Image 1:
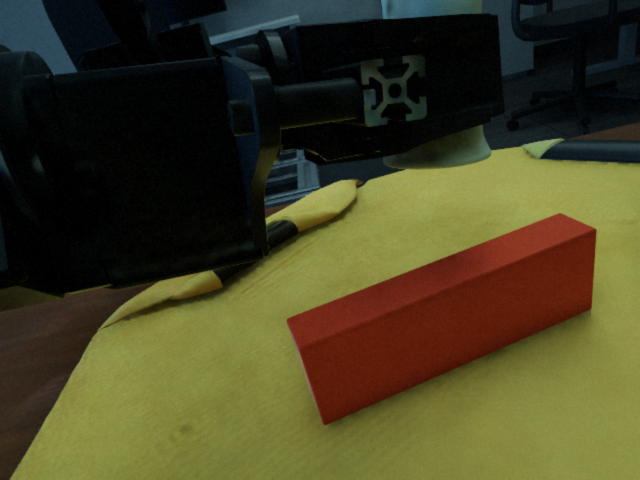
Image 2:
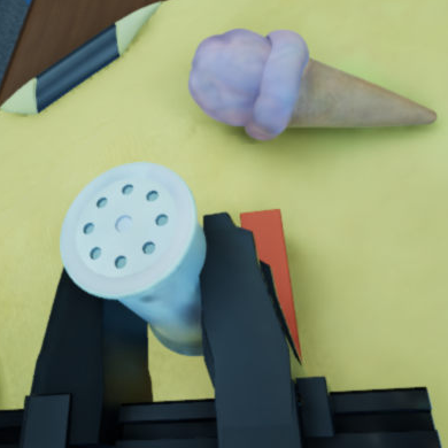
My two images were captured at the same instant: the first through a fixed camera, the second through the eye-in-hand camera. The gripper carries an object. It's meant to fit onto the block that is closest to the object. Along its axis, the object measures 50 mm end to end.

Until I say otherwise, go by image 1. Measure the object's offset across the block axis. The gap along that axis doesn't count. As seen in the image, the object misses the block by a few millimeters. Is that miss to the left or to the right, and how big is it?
To the right, 1.4 mm

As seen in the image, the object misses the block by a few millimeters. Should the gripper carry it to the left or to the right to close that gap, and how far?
To the left, 1.4 mm

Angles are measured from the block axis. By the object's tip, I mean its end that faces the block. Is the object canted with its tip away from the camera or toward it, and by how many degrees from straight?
Tip toward the camera, 10°

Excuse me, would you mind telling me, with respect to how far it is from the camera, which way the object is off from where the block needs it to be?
Too far from the camera

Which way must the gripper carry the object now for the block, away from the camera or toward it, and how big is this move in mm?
Toward the camera, 22.6 mm.

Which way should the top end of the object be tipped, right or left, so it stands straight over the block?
It should be tipped left.

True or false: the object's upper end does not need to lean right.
true
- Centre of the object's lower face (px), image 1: (435, 159)
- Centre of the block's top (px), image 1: (443, 272)
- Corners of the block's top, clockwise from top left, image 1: (284, 317), (560, 211), (598, 228), (297, 348)
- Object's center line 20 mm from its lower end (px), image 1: (433, 86)
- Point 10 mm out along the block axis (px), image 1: (439, 240)
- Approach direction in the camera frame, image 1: [0.22, 0.86, 0.46]
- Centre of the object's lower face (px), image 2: (197, 300)
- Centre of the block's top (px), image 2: (277, 348)
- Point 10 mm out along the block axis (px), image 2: (276, 345)
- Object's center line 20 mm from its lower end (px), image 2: (173, 275)
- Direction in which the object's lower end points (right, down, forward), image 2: [0.35, 0.50, 0.79]
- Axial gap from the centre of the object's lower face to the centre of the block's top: 23.6 mm
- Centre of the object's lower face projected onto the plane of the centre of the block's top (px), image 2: (209, 312)
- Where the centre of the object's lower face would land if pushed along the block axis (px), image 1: (443, 231)
